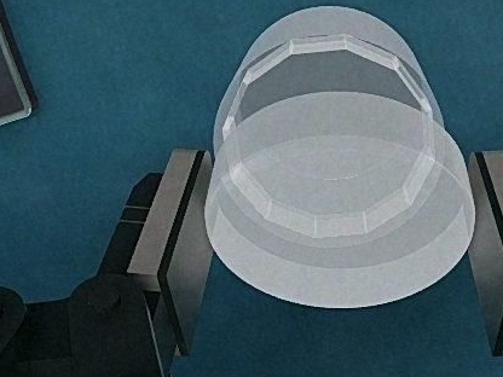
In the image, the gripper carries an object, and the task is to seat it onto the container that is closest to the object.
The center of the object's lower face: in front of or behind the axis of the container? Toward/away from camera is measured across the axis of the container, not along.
behind

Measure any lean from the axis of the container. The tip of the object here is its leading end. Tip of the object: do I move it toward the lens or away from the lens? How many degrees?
Away from the lens, 19°

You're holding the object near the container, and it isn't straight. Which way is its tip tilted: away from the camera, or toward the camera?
toward

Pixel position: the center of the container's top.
[328, 146]

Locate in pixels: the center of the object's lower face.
[339, 192]

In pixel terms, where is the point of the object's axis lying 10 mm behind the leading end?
[339, 227]

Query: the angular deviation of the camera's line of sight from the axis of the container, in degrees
23

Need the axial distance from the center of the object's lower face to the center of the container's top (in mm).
8.9

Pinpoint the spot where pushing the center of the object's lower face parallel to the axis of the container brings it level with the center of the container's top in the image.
[339, 174]

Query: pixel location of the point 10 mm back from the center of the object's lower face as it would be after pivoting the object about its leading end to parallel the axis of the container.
[340, 215]

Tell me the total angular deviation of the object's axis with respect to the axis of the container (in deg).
19
